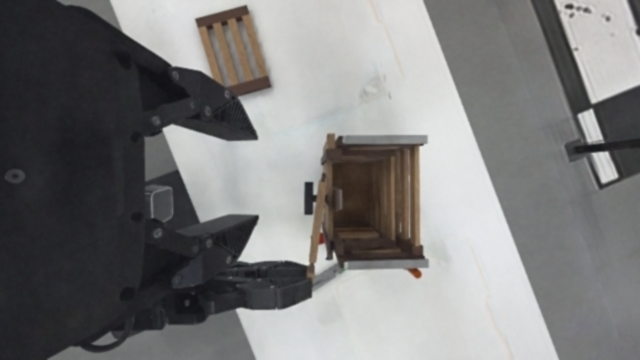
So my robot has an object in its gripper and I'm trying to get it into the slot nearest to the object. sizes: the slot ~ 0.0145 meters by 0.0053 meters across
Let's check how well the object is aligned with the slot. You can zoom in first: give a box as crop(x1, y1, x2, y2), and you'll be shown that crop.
crop(290, 130, 390, 230)
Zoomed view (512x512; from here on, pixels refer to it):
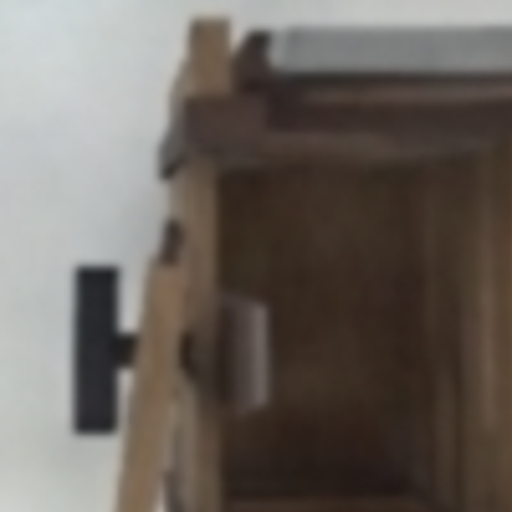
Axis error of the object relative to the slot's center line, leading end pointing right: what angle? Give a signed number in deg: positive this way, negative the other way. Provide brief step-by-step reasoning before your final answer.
Leading end at (173, 220)
50 mm back along its center line: (146, 423)
If it were straight, that would be at (176, 430)
The difference has a component of 30.0 px left
At about 4.16 px/mm, that's 30.0 / 4.16 = 7.2 mm
Its rear end leans asin(7.2 / 50) = 8° that way, so its leading end points right
Answer: 8
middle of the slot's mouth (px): (210, 149)
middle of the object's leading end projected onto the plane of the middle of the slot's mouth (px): (172, 146)
